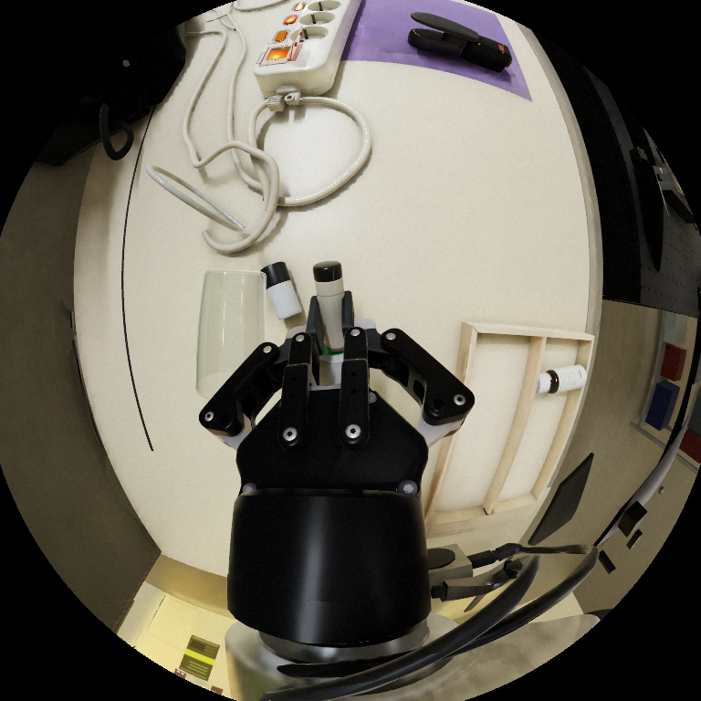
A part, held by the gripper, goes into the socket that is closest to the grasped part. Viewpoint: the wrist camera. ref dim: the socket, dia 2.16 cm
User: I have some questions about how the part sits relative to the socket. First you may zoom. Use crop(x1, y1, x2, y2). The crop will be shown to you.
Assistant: crop(280, 240, 430, 390)
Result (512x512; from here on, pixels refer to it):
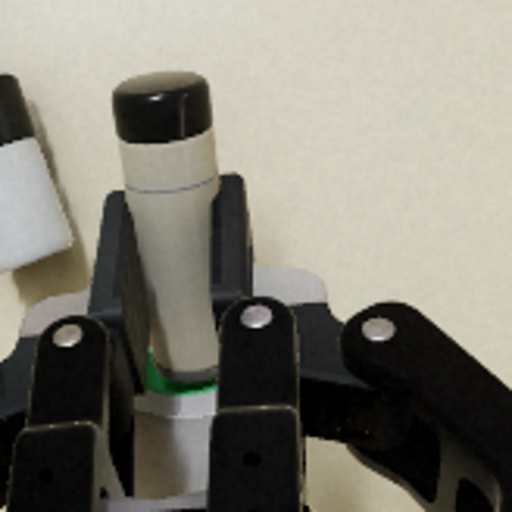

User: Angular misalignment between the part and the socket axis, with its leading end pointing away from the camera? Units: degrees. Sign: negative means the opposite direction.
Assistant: 2

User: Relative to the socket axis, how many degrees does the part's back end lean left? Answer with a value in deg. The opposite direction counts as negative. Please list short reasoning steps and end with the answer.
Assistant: Leading end at (196, 359)
50 mm back along its center line: (165, 133)
If it were straight, that would be at (180, 129)
The difference has a component of 14.6 px left
At about 5.38 px/mm, that's 14.6 / 5.38 = 2.7 mm
Its back end leans asin(2.7 / 50) = 3° that way, so its leading end points right
Answer: 3

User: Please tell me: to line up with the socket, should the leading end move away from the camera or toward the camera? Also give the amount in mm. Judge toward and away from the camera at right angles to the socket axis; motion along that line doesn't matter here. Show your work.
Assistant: Leading end at (196, 359), socket at (186, 365)
Gap along the axis ≈ 4.3 mm
Pushed straight in, it lands at (197, 376)
Its miss has a component of 11.6 px toward the camera
Scale that way ≈ 2.38 px/mm
Offset = 11.6 / 2.38 = 4.9 mm
Answer: 4.9 mm away

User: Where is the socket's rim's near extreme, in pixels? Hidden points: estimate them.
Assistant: (188, 392)

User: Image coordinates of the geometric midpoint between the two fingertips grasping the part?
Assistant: (181, 220)

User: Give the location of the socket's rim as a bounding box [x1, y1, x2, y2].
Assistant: [137, 341, 235, 392]

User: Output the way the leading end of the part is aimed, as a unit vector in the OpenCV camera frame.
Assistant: [0.09, 0.82, 0.56]

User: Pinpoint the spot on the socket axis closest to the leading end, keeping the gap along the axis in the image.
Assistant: (184, 348)
